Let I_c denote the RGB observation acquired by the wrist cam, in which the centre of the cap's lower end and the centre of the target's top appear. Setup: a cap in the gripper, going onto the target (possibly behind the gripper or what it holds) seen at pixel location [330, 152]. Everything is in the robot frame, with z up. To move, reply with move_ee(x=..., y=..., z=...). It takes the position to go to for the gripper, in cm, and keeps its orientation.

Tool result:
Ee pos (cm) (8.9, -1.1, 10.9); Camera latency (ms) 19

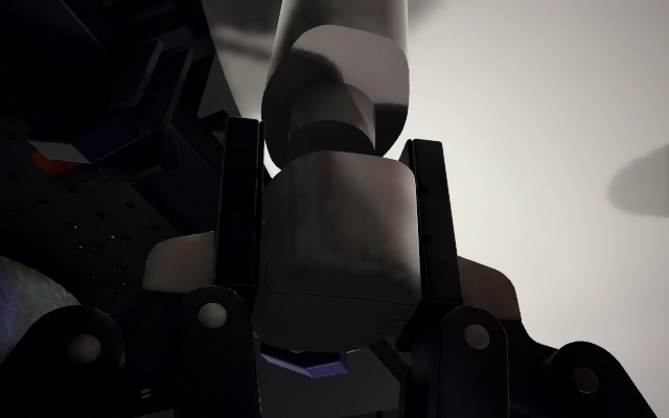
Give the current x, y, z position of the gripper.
(8.9, -1.1, 10.9)
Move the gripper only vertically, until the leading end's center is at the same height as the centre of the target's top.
move_ee(x=8.9, y=-1.1, z=9.5)
